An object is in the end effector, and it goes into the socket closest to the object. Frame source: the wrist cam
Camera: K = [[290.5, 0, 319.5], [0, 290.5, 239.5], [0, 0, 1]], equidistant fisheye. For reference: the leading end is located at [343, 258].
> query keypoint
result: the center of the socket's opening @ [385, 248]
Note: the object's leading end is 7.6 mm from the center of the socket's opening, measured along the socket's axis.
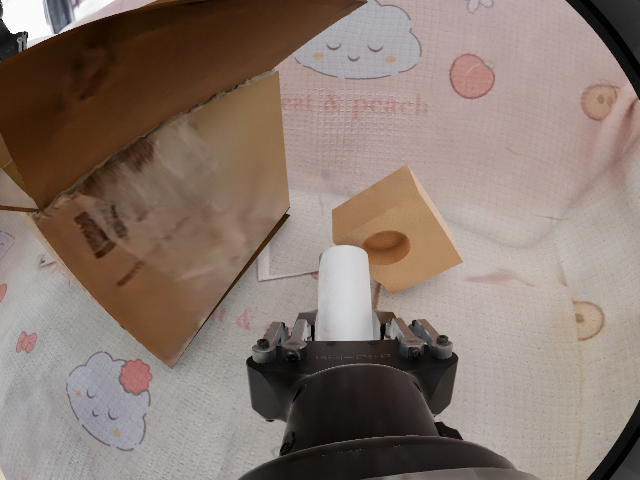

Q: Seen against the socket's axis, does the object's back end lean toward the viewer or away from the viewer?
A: away

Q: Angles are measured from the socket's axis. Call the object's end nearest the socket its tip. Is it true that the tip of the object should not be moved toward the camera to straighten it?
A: Yes

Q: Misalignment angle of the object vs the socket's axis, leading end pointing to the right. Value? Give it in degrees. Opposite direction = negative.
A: +2

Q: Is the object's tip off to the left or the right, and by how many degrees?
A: The right, 2°

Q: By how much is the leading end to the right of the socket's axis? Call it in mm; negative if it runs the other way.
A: -37.4

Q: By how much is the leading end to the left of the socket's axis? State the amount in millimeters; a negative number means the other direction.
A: +37.4
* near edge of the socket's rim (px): [385, 230]
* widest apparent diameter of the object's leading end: 49 px
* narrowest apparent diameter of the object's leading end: 24 px
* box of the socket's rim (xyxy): [360, 230, 410, 265]
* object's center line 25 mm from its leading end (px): [344, 284]
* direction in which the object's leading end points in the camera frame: [0.01, -0.84, 0.54]
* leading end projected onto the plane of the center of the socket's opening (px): [343, 251]
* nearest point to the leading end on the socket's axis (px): [387, 255]
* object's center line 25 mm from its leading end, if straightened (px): [344, 281]
